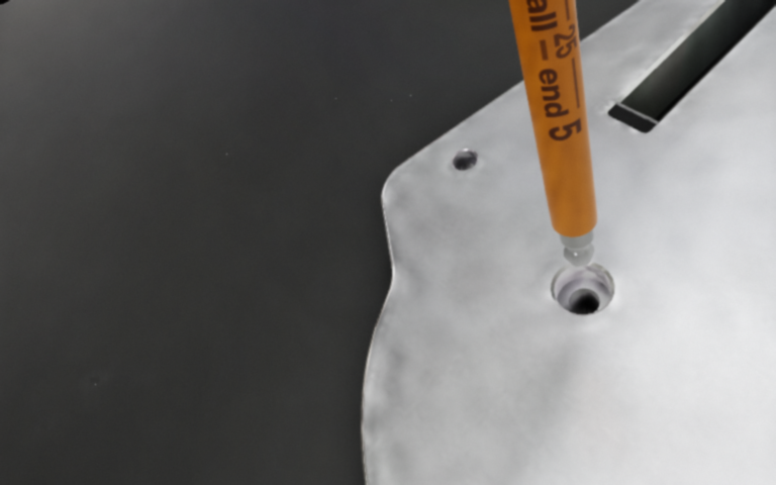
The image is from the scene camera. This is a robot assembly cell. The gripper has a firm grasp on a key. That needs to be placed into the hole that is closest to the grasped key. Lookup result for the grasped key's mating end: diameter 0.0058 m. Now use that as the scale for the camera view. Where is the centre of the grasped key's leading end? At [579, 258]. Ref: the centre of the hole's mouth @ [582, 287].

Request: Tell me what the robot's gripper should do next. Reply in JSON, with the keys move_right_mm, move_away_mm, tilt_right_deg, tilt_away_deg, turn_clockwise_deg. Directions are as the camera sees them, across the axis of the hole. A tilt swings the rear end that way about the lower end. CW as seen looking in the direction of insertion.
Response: {"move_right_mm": -0.3, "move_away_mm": 5.0, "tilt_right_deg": 1, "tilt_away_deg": -5, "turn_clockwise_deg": 0}

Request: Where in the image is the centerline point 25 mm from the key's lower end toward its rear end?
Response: [565, 165]

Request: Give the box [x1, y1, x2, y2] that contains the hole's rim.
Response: [553, 263, 611, 313]

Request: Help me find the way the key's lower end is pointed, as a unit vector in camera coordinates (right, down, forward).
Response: [0.30, 0.59, 0.75]
